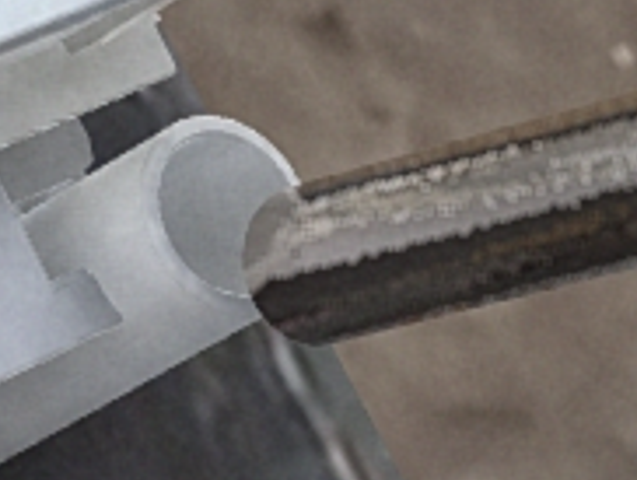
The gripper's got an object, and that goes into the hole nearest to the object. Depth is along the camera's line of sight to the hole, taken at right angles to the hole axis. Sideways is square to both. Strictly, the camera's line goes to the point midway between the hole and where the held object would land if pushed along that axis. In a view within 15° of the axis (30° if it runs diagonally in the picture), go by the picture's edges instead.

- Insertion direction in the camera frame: [-0.52, 0.32, 0.79]
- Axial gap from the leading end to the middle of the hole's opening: 3.4 mm
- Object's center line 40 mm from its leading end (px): [549, 201]
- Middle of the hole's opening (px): [230, 212]
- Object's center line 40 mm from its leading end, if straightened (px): [562, 124]

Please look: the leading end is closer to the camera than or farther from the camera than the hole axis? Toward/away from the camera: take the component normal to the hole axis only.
Farther

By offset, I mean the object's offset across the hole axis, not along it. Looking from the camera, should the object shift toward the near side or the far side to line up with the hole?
Near side

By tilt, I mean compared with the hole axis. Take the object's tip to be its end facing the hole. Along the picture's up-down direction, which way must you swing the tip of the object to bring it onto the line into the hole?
Downward

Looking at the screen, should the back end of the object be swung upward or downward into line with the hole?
upward
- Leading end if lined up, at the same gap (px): [250, 201]
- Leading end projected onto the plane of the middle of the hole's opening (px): [291, 276]
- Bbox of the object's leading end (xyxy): [242, 185, 379, 345]
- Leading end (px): [311, 265]

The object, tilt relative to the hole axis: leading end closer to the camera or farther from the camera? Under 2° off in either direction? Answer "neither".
Farther

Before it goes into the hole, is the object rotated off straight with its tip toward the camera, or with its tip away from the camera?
It's rotated with its tip away from the camera.
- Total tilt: 11.2°
